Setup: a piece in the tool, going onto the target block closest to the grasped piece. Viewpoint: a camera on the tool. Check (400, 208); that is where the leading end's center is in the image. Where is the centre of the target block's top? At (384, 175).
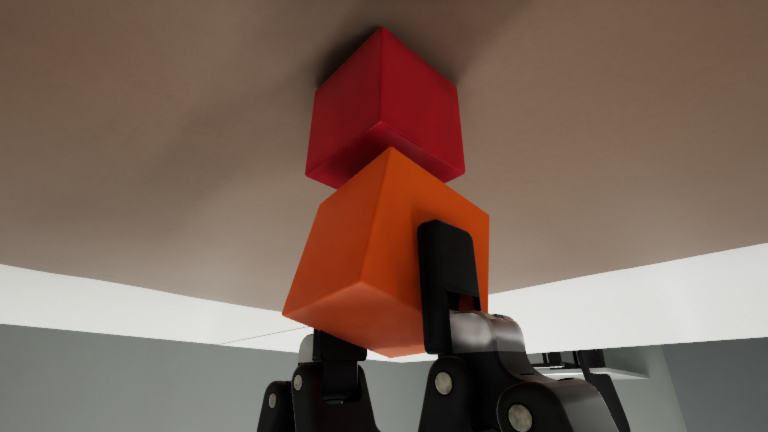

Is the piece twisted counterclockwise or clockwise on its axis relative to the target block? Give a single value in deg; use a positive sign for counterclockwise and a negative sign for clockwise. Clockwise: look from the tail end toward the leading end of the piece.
6

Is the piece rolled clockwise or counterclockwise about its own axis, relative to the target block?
Counterclockwise

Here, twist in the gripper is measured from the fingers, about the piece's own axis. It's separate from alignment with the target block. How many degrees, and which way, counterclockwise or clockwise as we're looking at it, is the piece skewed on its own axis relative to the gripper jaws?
8 degrees counterclockwise

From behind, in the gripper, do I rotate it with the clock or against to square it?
with

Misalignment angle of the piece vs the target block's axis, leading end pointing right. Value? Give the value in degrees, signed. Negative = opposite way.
9

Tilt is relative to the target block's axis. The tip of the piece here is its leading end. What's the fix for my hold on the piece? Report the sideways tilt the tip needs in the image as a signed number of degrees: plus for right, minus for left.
-9°

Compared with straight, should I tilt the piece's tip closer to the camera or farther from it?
Closer to the camera.

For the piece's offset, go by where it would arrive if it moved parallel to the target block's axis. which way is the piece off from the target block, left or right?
right
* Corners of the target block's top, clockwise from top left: (302, 177), (379, 120), (467, 174), (387, 212)
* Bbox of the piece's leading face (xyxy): [319, 144, 490, 253]
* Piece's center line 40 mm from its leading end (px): (383, 302)
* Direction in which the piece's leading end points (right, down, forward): [0.18, -0.80, 0.57]
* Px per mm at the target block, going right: 2.4
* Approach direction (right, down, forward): [0.01, -0.90, 0.44]
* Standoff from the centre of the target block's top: 15.0 mm
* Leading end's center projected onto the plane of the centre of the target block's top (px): (400, 177)
